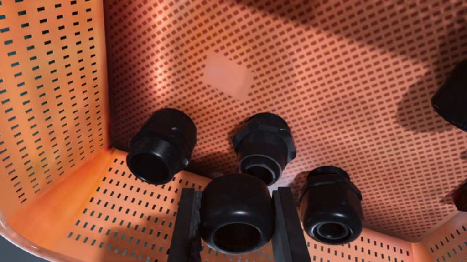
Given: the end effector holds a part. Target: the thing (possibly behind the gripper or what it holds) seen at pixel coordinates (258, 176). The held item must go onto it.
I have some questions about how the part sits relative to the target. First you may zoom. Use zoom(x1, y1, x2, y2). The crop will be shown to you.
zoom(190, 130, 300, 240)
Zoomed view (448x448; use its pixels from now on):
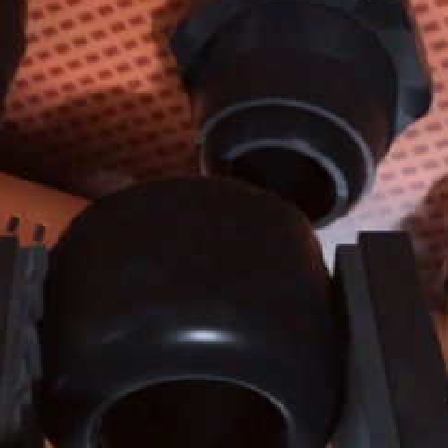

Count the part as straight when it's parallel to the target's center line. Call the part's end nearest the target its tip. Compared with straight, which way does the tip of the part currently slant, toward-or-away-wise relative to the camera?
Away from the camera

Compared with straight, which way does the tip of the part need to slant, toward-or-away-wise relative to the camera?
Toward the camera

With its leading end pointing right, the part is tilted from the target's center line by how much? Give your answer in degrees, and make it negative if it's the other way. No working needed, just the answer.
-12.0

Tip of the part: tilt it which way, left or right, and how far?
12.0° to the right

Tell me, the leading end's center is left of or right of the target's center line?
Left

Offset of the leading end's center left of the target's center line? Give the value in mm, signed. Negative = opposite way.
10.5

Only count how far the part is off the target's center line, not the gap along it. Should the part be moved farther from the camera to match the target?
No

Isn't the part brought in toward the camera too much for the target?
No
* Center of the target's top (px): (279, 188)
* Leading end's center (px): (186, 271)
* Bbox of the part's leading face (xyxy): [49, 171, 323, 357]
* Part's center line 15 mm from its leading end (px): (189, 360)
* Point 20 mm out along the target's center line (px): (260, 297)
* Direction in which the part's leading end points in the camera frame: [-0.02, -0.58, 0.81]
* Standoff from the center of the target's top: 15.8 mm
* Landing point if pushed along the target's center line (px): (206, 188)
